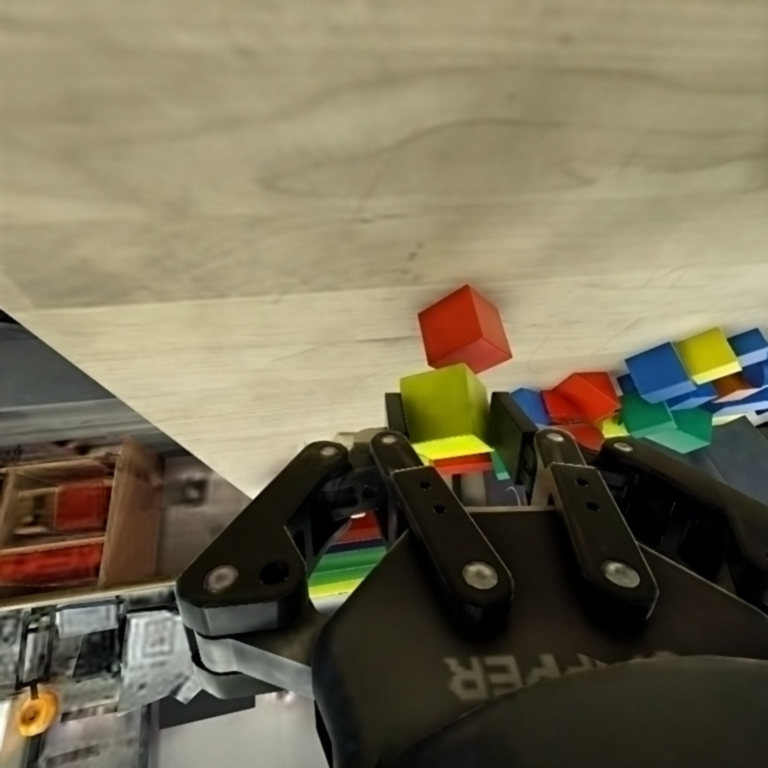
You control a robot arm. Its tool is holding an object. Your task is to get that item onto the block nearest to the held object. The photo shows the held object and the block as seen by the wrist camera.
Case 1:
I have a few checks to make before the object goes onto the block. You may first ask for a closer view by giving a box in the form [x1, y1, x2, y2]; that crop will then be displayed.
[290, 240, 560, 510]
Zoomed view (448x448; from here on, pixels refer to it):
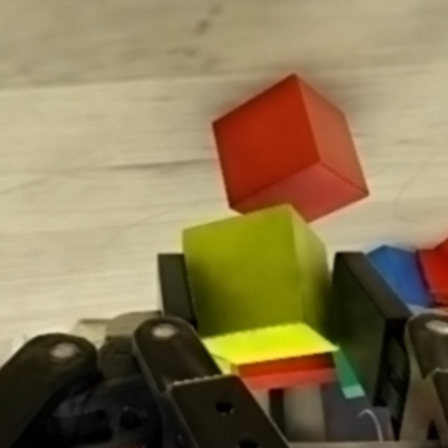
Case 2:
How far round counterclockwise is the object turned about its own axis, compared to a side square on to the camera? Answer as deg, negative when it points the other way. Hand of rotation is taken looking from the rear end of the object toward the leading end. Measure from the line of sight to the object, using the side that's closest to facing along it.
19.5
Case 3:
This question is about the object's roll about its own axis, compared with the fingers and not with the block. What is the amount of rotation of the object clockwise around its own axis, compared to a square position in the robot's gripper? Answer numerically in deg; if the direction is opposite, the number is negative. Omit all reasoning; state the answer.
-31.1
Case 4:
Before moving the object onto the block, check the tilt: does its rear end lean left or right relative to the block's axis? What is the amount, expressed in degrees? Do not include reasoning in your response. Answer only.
6.6 deg left
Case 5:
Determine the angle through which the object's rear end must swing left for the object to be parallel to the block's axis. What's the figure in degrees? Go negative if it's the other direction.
-6.6
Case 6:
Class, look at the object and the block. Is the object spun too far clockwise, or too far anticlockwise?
clockwise
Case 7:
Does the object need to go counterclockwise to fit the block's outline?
Yes
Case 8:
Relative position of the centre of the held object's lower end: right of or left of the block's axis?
Left
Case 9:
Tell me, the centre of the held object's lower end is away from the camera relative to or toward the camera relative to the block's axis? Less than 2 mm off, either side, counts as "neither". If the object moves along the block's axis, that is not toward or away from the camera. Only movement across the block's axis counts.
Toward
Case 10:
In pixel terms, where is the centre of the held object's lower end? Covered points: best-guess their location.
(255, 236)
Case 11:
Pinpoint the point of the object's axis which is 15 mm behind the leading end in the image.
(260, 291)
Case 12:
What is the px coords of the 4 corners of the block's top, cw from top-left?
(227, 209), (320, 163), (371, 196), (284, 235)
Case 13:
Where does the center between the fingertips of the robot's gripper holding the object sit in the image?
(256, 284)
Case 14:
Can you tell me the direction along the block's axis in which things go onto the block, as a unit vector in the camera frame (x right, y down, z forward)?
[-0.14, -0.90, 0.42]
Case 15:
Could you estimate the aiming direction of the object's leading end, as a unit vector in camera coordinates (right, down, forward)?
[-0.02, -0.92, 0.40]
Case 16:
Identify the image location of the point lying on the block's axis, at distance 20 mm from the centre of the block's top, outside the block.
(317, 268)
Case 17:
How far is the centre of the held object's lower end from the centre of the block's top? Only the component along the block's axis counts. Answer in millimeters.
12 mm
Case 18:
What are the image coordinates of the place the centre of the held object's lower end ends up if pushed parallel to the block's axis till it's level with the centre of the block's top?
(246, 196)
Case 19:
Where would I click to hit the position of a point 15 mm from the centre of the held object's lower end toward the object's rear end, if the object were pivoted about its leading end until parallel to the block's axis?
(267, 290)
